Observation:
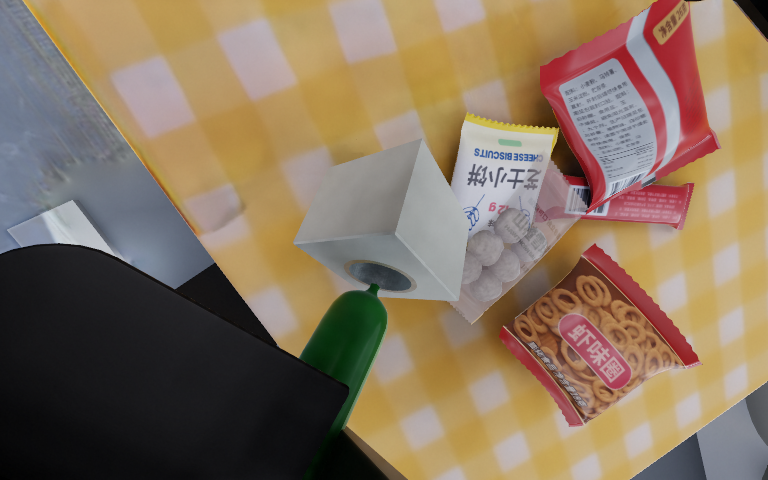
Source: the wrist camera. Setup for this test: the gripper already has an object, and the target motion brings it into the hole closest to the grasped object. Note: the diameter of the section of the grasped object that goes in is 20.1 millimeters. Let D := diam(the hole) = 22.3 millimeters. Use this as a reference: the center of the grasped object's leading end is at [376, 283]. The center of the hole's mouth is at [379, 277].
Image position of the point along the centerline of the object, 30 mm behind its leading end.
[334, 366]
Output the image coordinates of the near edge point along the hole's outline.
[383, 265]
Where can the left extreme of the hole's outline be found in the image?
[349, 268]
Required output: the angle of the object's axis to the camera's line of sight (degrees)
71°
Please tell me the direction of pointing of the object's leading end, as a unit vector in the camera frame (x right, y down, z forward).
[0.42, -0.78, 0.47]
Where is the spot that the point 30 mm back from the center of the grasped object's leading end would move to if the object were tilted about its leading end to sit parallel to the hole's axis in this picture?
[350, 373]
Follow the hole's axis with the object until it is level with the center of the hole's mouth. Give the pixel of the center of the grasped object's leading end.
[377, 280]
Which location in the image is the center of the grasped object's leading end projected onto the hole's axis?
[378, 280]
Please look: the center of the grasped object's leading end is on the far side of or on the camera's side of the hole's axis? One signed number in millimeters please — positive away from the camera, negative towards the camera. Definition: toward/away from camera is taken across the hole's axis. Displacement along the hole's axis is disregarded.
3.8
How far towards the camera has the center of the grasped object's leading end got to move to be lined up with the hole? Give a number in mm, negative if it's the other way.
3.8
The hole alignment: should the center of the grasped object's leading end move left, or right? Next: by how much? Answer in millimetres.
right, 0.5 mm
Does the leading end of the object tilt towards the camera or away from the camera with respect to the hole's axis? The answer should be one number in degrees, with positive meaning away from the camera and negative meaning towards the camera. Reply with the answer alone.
1
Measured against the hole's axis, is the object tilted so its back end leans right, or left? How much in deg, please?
left, 10°
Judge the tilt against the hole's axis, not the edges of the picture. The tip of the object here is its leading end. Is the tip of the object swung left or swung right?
It's swung right.
